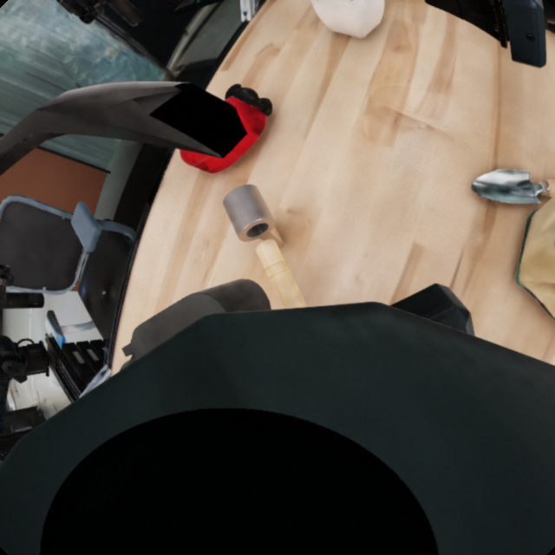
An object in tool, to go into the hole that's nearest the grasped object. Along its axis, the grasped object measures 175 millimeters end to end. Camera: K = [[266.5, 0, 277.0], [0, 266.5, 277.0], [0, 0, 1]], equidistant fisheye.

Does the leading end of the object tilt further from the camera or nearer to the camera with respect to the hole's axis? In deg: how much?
11.2 deg nearer
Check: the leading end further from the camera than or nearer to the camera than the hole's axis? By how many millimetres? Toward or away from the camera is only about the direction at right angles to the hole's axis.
12.7 mm further
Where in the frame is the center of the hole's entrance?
[257, 230]
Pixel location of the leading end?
[263, 241]
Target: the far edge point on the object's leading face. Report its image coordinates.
[264, 243]
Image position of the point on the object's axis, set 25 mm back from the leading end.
[277, 270]
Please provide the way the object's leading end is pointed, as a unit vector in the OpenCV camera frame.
[-0.45, -0.89, 0.04]
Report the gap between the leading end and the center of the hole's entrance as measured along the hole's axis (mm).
5.2
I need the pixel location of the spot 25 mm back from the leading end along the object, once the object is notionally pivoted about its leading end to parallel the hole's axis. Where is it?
[277, 270]
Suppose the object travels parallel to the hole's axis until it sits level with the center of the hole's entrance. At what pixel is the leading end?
[260, 236]
